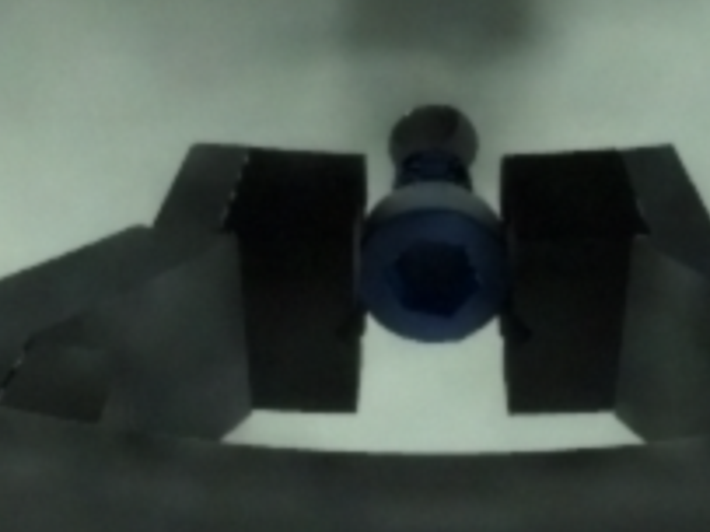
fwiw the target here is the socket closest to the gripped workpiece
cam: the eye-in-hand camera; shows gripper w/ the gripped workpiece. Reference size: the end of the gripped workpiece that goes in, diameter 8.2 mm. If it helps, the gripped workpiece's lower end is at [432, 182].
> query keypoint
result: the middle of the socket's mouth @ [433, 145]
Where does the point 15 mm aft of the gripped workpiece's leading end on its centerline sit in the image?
[431, 227]
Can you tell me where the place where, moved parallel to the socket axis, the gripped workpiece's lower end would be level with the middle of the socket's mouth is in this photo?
[432, 180]
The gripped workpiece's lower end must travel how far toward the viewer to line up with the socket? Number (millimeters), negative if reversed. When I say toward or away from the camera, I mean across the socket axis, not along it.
3.8
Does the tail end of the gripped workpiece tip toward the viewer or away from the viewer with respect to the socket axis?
toward
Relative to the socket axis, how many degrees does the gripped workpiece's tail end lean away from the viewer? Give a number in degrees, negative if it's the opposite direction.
-3
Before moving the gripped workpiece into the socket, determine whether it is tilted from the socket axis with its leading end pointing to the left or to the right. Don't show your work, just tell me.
right
